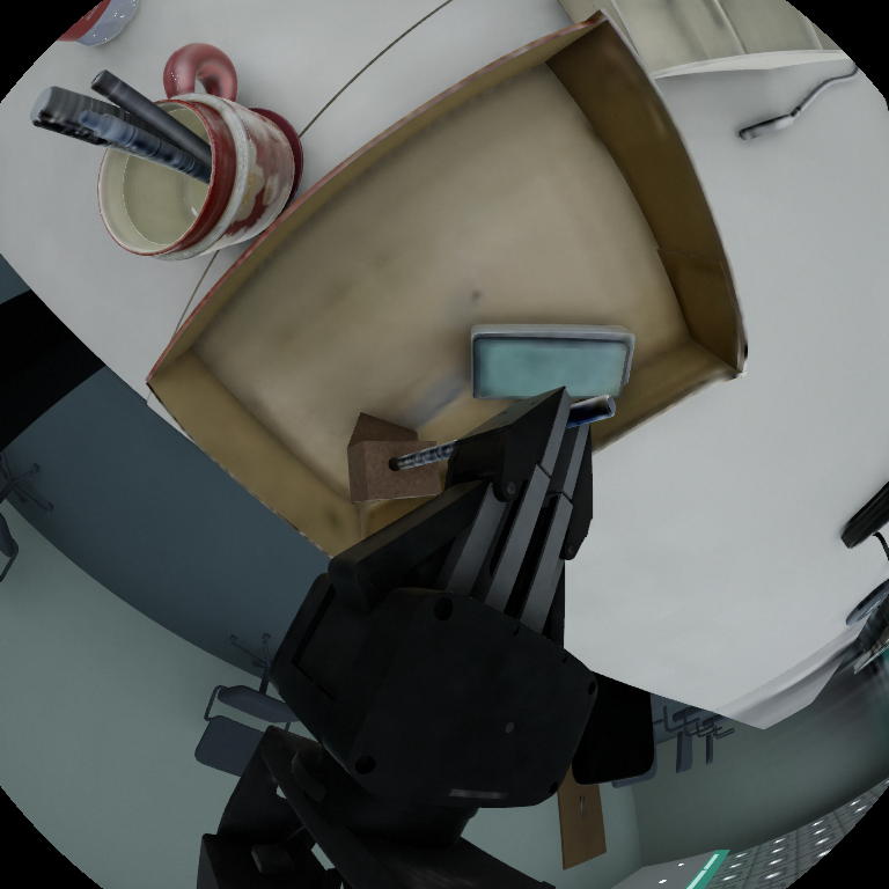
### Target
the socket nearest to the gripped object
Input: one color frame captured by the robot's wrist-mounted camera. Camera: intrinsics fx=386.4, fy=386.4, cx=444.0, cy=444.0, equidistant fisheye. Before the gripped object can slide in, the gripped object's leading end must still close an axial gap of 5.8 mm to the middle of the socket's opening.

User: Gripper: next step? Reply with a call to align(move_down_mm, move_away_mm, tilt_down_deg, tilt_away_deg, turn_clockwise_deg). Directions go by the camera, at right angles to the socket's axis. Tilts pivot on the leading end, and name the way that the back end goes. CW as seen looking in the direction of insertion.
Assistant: align(-0.4, -1.7, 0, -4, 0)
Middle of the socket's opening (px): [394, 464]
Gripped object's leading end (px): [401, 463]
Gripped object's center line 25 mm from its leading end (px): [426, 456]
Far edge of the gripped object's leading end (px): [406, 461]
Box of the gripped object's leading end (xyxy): [396, 456, 407, 469]
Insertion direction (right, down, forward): [-0.57, 0.18, 0.80]
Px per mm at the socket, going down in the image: 1.6
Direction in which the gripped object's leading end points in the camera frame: [-0.62, 0.19, 0.76]
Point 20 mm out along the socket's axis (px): [411, 459]
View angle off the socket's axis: 29°
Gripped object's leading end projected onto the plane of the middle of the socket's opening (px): [397, 464]
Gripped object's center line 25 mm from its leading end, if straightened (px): [423, 456]
